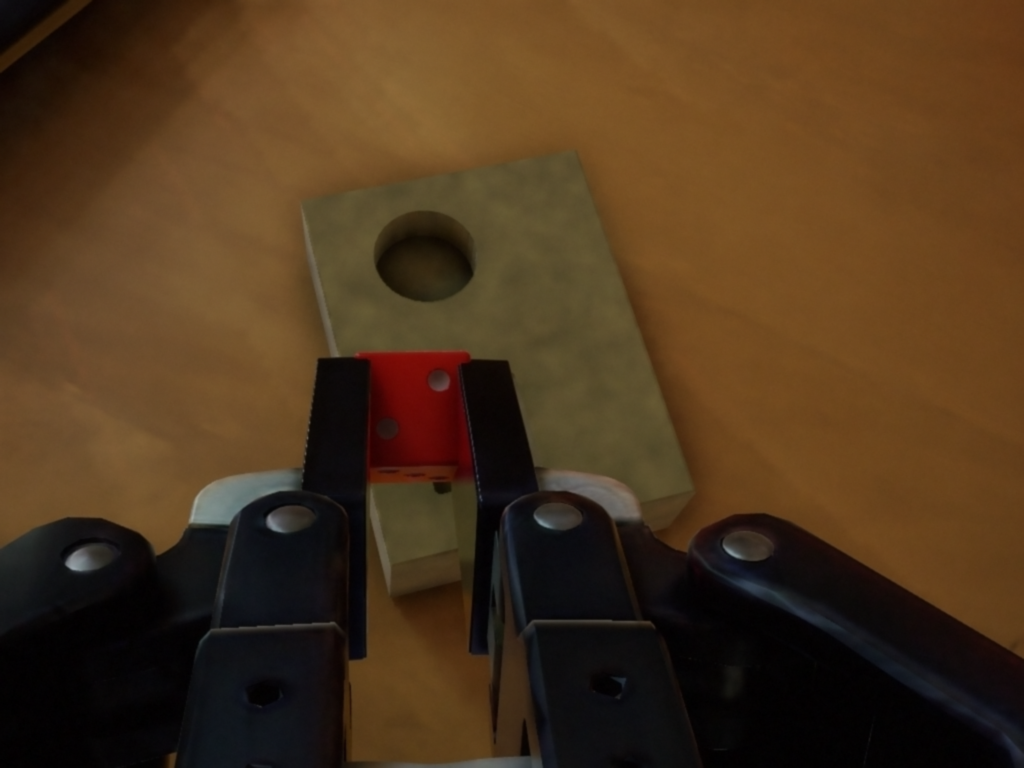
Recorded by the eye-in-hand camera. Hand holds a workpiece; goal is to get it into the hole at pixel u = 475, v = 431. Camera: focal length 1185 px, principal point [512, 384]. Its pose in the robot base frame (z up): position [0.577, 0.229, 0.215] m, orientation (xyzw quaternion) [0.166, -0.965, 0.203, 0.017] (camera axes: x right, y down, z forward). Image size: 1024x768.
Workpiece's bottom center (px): [412, 429]
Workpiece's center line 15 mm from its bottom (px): [413, 408]
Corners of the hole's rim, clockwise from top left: [408, 393], [513, 370], [543, 469], [435, 495]
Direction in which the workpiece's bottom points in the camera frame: [-0.09, 0.23, 0.97]
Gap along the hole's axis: 31.9 mm
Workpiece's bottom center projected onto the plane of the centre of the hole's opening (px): [407, 496]
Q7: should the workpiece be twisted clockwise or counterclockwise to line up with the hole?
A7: counterclockwise
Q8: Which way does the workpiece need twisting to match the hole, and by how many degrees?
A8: Counterclockwise, 13°
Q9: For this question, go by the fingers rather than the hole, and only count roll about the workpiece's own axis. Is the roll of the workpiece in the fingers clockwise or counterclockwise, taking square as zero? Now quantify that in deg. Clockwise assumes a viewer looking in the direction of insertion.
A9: Counterclockwise, 1°
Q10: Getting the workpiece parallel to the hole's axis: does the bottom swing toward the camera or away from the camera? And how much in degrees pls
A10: Toward, 10°
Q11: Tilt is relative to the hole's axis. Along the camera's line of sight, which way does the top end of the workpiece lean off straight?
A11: Toward the camera
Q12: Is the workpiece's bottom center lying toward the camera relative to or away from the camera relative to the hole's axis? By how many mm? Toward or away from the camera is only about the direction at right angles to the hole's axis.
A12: Toward, 13.2 mm
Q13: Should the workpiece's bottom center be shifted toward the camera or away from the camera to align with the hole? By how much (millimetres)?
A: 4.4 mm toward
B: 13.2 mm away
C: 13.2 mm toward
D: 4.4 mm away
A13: B
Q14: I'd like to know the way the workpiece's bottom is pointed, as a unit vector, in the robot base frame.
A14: [0.05, -0.16, -0.99]
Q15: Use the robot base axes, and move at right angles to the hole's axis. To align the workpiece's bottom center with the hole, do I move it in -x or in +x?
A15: -x
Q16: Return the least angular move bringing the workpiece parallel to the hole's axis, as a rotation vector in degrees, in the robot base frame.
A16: [9, 3, 0]
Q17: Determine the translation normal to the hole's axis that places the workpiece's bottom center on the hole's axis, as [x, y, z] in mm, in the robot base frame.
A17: [-6.9, -15.0, 0.0]
